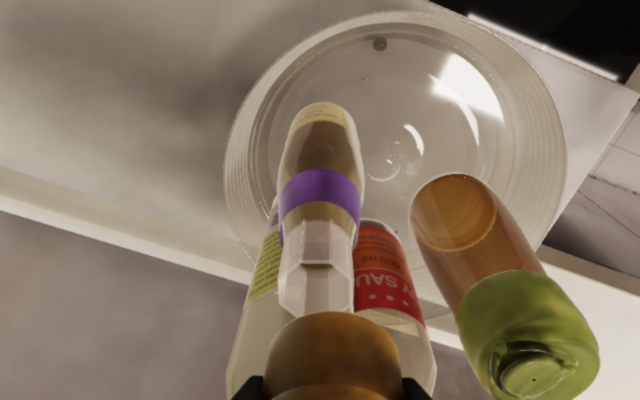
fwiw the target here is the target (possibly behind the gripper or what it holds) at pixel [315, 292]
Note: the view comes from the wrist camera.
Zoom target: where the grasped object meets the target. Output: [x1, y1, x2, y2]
[230, 100, 530, 400]
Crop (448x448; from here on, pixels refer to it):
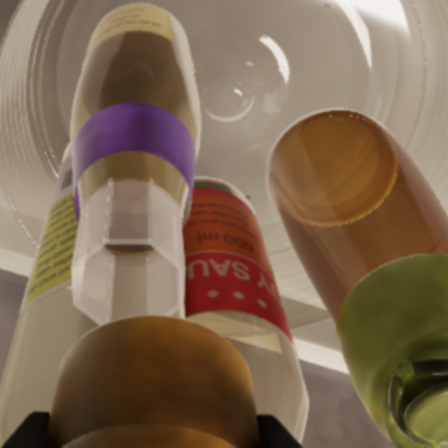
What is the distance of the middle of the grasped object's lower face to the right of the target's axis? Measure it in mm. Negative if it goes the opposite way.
6
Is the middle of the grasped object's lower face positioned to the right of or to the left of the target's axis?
right
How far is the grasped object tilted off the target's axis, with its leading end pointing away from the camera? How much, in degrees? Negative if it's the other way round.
-5
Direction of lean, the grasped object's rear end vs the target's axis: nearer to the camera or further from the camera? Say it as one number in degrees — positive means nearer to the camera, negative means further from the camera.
-5
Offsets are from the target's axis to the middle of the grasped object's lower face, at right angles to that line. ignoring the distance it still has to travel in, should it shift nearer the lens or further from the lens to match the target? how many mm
further from the lens, 8 mm
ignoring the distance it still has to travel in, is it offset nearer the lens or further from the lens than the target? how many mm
nearer the lens, 8 mm
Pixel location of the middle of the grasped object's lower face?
[154, 383]
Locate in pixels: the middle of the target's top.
[128, 286]
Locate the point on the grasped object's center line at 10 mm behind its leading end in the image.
[153, 434]
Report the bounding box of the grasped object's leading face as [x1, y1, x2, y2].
[58, 312, 251, 444]
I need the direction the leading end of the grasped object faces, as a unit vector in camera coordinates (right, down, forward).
[0.04, -0.51, 0.86]
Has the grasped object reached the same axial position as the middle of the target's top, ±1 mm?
no
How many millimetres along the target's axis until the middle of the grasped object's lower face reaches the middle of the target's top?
38 mm
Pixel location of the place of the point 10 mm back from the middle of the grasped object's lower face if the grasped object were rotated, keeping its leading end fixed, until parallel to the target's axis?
[154, 430]
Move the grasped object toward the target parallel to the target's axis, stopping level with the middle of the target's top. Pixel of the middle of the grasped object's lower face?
[152, 258]
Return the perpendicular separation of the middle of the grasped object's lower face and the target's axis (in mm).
10
